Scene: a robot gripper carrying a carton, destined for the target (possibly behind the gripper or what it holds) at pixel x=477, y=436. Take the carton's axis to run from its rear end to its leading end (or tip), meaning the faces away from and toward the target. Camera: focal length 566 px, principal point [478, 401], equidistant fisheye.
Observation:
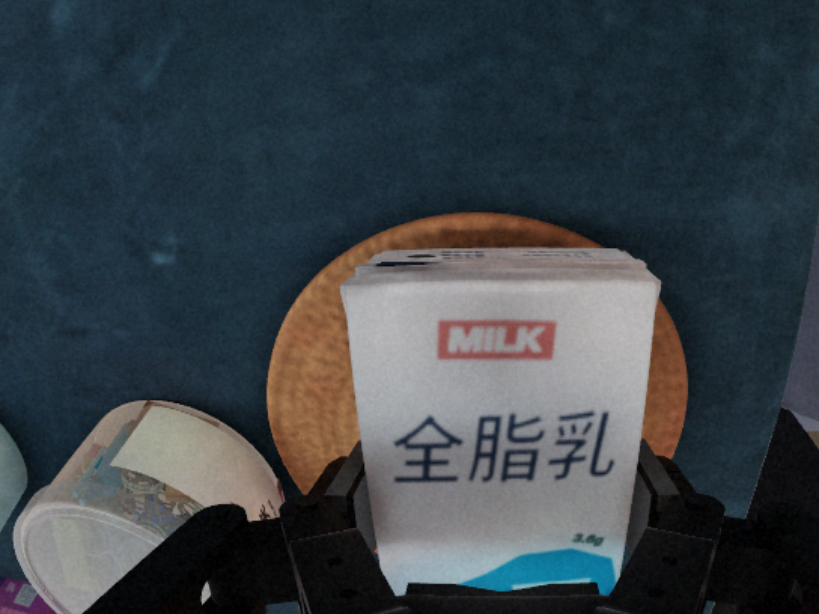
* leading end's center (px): [500, 427]
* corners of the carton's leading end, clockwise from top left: [380, 249], [619, 247], [591, 560], [409, 560]
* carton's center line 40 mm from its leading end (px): [501, 507]
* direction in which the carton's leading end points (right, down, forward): [0.03, -0.44, 0.90]
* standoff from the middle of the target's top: 0.0247 m
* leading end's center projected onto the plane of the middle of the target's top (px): [497, 383]
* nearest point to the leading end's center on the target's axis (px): [478, 482]
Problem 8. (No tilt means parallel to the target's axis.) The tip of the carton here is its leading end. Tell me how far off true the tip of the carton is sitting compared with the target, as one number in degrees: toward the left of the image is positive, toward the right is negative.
-2°
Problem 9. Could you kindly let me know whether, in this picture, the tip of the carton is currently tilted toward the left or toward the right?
The tip is tilted toward the right.
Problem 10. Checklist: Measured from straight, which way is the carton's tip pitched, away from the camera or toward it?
The tip is pitched 7° away from the camera.
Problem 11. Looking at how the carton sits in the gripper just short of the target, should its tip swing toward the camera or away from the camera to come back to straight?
Its tip should swing 7° toward the camera.
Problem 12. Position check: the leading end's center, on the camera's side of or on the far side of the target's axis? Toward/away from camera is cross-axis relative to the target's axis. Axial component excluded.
camera's side
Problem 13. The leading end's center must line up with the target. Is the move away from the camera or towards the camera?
away
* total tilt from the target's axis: 8°
